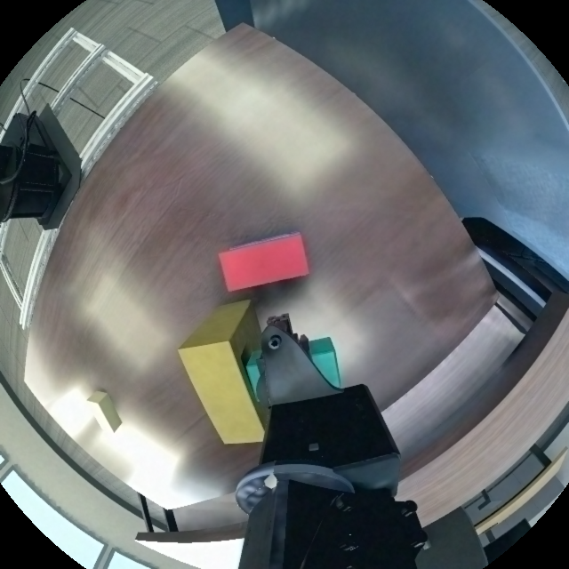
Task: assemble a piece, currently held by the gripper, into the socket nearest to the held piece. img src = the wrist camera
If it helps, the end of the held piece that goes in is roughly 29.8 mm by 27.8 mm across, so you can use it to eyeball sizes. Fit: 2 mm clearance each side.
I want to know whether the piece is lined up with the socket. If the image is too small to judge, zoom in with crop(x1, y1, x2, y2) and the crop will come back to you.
crop(200, 310, 350, 460)
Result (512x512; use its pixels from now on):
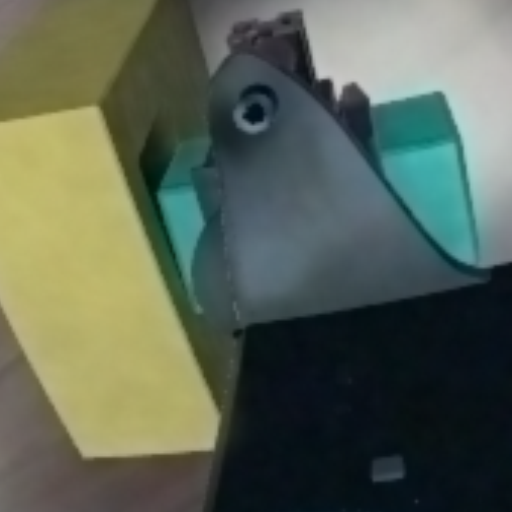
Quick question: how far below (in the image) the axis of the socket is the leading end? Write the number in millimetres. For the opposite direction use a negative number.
7.3
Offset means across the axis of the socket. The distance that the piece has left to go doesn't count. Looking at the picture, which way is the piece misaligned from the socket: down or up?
Down
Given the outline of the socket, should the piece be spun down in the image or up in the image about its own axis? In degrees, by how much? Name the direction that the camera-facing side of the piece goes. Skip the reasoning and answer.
down, 6°
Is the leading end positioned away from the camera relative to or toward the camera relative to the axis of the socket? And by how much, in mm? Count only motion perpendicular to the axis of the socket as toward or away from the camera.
Unclear from this view: probably between 6.0 mm toward and 5.0 mm away. I'd look again from closer, or from another side.
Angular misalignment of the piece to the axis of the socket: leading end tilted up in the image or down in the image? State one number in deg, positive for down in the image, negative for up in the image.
-1
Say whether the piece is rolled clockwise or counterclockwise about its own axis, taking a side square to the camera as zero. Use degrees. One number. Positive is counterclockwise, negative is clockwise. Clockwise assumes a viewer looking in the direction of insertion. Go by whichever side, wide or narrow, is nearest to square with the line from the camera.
26
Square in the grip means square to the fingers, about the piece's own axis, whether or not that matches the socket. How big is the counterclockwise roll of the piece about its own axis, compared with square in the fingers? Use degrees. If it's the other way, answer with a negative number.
-1
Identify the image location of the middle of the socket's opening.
[174, 192]
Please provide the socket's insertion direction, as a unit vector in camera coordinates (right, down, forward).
[-0.97, 0.23, 0.07]
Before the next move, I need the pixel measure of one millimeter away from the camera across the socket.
1.3
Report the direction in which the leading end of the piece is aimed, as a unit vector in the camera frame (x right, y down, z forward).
[-0.97, 0.21, 0.08]
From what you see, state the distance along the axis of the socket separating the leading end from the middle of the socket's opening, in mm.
1.0 mm
